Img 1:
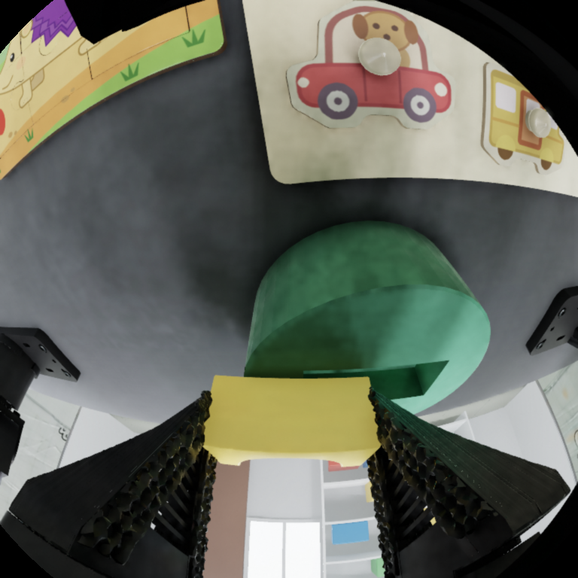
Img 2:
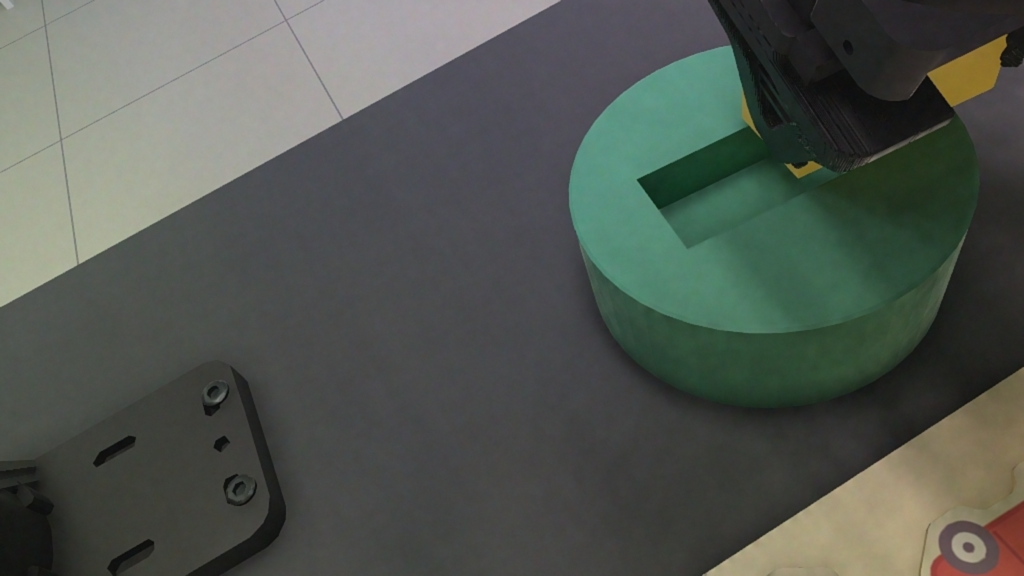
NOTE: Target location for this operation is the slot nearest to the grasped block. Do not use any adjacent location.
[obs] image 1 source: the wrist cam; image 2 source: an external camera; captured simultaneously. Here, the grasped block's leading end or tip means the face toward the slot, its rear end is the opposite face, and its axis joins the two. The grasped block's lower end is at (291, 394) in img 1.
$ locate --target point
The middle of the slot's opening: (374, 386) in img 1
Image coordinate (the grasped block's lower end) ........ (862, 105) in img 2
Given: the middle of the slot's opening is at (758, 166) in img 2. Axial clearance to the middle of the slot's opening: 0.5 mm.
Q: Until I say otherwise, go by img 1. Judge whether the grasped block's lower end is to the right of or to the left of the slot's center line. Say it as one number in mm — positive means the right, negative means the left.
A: -34
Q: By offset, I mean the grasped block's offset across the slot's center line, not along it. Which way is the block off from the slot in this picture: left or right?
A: left
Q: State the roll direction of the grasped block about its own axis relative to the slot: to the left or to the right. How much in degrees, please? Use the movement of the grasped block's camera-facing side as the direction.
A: right, 1°
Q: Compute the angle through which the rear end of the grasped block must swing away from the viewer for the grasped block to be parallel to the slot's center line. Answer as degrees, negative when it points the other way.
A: 0
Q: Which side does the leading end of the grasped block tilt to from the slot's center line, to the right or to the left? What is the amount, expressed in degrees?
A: 0°
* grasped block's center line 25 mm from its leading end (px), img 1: (290, 452)
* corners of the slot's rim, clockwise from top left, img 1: (303, 370), (449, 360), (423, 395), (301, 405)
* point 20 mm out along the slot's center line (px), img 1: (383, 431)
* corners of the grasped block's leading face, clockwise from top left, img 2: (742, 120), (922, 36), (992, 89), (797, 180)
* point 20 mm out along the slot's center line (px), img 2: (758, 112)
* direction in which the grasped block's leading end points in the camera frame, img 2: [0.24, 0.56, 0.79]
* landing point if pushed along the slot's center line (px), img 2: (862, 106)
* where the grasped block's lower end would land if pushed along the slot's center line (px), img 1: (291, 393)
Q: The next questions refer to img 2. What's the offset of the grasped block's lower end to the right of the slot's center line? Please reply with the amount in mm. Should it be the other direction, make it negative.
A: 26
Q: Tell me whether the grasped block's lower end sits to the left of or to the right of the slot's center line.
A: right
